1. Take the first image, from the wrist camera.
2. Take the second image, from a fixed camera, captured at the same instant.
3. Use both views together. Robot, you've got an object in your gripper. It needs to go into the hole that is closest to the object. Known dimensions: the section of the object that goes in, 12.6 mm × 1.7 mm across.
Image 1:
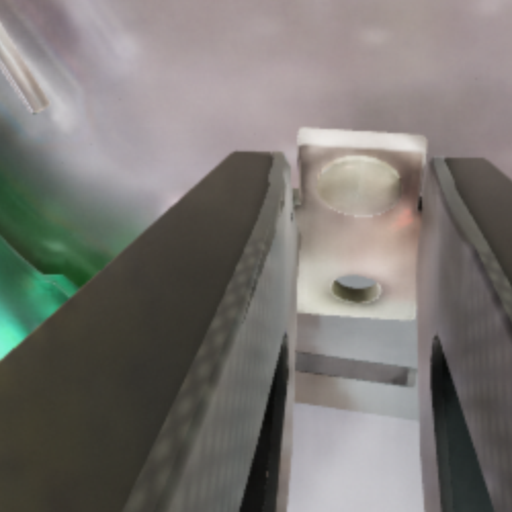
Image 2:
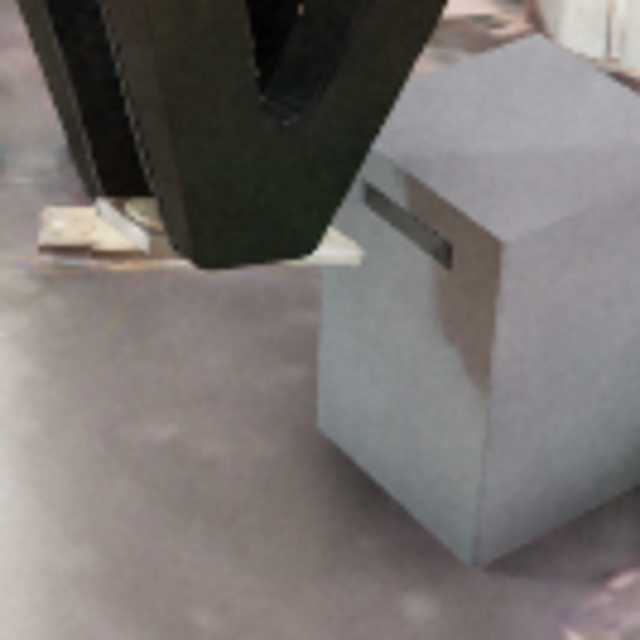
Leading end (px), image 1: (354, 310)
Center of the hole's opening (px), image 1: (348, 368)
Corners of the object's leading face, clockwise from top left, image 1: (296, 299), (414, 307), (414, 321), (294, 313)
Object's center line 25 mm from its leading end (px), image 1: (361, 144)
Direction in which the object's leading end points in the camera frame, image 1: [-0.02, 0.67, 0.75]
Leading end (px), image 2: (327, 233)
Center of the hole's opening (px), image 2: (404, 222)
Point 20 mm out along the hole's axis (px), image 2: (248, 286)
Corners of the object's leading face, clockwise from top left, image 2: (294, 203), (365, 249), (361, 265), (290, 218)
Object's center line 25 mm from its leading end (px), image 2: (125, 224)
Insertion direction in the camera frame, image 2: [0.84, -0.32, 0.44]
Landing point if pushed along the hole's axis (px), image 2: (400, 204)
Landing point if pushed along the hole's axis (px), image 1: (352, 380)
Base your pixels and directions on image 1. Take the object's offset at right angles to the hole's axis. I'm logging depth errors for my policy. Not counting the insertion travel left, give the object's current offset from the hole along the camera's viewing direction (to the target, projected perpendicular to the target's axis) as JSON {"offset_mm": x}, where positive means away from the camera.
{"offset_mm": -2}
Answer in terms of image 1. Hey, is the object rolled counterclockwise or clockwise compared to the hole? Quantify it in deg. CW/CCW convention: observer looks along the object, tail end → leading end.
Counterclockwise, 7 degrees
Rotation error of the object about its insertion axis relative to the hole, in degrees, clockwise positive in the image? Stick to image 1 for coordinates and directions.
-7
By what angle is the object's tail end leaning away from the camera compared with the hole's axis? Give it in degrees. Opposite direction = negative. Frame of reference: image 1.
-22
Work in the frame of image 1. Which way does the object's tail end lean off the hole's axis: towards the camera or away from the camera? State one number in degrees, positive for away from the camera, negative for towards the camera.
-22
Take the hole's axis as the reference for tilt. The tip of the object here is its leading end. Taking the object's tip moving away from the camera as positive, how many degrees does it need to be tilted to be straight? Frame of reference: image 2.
-13°
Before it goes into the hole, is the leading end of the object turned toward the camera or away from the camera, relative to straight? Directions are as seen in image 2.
away
